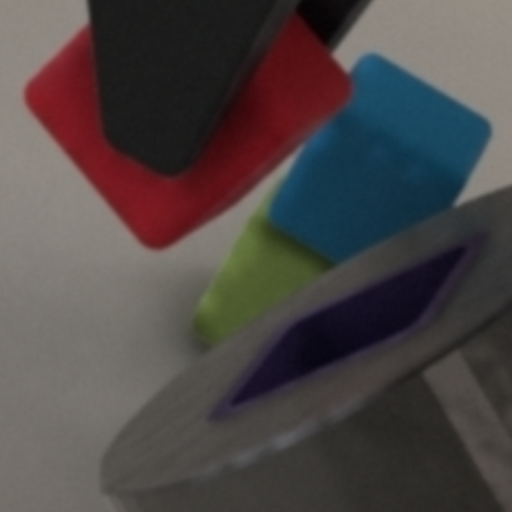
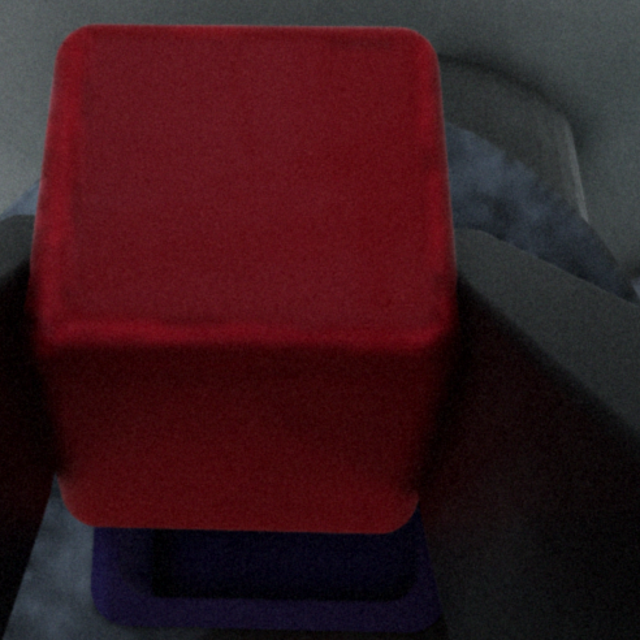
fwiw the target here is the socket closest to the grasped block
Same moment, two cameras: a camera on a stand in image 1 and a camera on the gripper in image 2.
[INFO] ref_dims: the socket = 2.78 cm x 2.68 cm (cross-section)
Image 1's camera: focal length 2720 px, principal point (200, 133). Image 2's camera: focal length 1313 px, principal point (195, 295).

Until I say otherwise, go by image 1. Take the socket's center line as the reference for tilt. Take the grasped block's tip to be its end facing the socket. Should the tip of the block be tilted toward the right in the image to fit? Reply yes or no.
no
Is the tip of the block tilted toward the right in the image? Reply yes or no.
yes
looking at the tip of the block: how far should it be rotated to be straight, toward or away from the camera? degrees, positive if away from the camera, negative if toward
+13°
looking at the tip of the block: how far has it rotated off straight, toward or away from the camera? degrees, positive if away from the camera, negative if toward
-13°
